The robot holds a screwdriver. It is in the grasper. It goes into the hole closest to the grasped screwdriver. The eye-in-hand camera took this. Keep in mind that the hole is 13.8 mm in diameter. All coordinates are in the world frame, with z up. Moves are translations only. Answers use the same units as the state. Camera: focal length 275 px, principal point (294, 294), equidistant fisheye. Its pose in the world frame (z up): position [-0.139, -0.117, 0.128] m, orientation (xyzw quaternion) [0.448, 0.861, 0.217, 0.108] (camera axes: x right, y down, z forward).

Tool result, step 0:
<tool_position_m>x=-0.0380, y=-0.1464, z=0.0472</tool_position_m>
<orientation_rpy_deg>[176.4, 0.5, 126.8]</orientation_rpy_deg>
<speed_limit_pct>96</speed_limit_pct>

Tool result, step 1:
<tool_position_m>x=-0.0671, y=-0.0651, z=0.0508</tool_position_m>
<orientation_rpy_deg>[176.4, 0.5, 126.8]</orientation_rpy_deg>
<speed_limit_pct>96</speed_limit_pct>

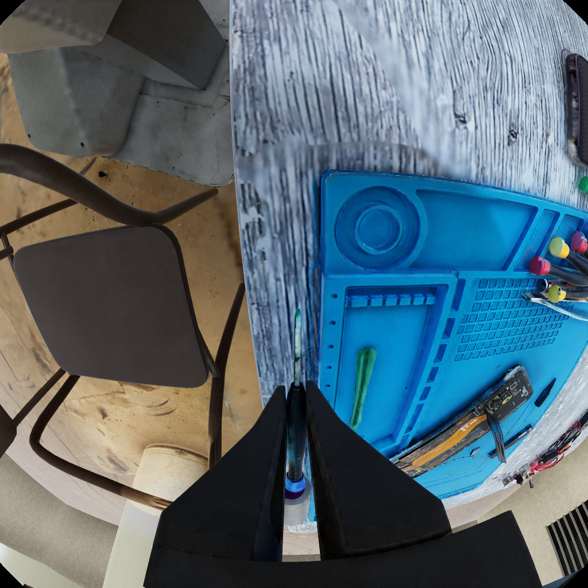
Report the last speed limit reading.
96%
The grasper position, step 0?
x=-0.0380, y=-0.1464, z=0.0472
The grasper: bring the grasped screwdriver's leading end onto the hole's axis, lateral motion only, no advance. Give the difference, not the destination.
x=0.0012, y=-0.0017, z=-0.0002
